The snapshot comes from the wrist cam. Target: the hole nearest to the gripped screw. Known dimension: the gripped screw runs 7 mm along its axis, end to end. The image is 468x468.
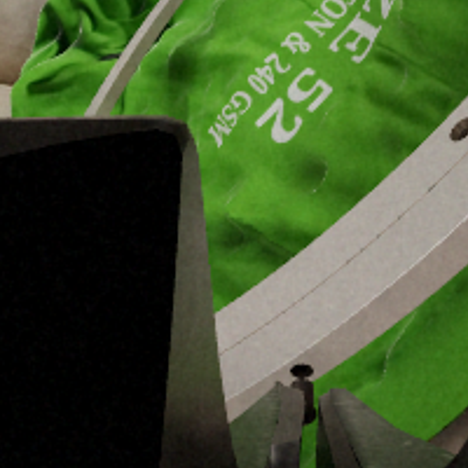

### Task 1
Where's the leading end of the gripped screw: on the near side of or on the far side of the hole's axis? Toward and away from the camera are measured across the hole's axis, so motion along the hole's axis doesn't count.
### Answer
near side

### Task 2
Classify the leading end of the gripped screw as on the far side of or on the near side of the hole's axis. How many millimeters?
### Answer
6.1 mm to the near side

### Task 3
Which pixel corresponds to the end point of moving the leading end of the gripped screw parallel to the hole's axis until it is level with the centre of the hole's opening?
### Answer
(301,350)

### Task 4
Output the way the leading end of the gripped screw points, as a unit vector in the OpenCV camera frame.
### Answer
[0.02, -0.75, 0.66]

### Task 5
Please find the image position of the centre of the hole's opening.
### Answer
(302,371)

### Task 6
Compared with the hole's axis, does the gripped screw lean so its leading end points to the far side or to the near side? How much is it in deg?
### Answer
Hard to tell from this view: probably between 19° to the near side and 14° to the far side. A closer look or another angle would help.

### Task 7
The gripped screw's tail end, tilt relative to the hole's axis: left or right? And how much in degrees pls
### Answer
Can't tell exactly from this view: probably between 25° left and 8° right. I'd look again from closer, or from another side.

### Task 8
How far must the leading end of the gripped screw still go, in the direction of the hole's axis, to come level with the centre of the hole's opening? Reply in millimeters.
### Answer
8.4 mm

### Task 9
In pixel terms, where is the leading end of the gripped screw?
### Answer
(301,386)
